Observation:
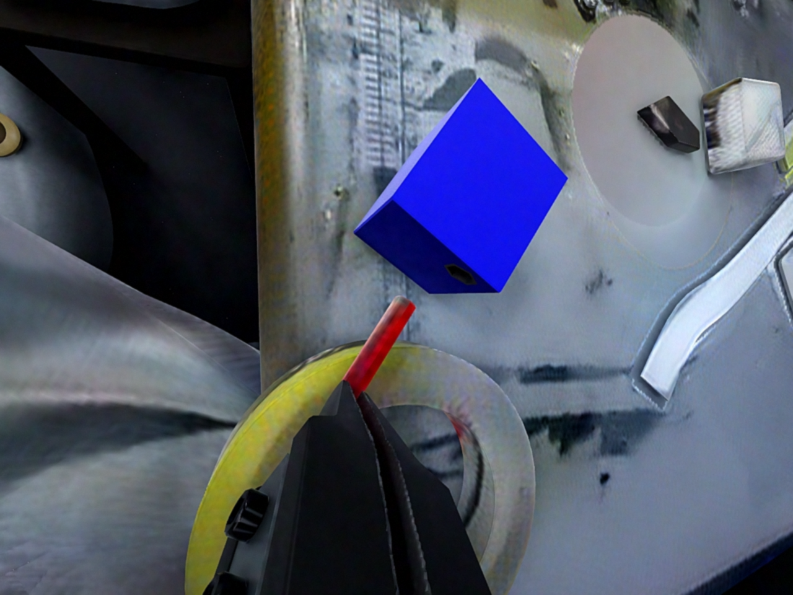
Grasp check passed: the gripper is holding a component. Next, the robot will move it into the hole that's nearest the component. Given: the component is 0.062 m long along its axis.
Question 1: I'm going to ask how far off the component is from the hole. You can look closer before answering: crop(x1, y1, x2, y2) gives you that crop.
crop(290, 230, 500, 440)
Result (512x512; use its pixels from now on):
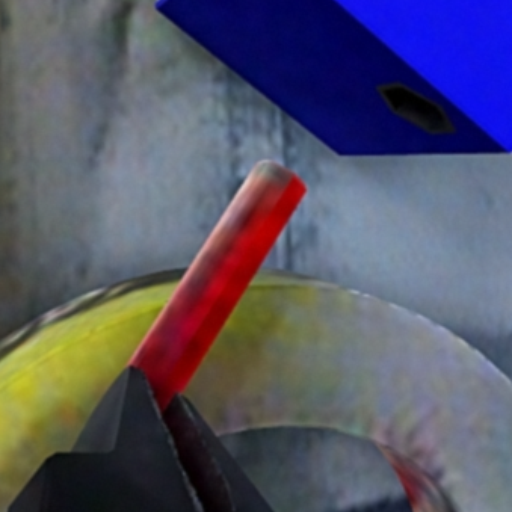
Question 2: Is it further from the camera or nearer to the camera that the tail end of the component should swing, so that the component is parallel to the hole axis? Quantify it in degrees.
1° further
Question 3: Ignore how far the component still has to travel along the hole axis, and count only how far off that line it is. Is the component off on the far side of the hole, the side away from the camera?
Yes
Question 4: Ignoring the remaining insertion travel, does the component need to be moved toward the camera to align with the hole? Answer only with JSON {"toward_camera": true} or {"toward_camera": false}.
{"toward_camera": true}
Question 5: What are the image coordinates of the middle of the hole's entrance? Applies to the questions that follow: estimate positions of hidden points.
[415, 109]
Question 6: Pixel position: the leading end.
[284, 172]
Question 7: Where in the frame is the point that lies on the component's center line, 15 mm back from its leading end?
[216, 279]
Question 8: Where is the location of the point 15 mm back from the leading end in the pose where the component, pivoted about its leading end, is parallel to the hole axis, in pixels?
[214, 278]
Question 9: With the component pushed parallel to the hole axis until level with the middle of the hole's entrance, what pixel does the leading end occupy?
[349, 73]
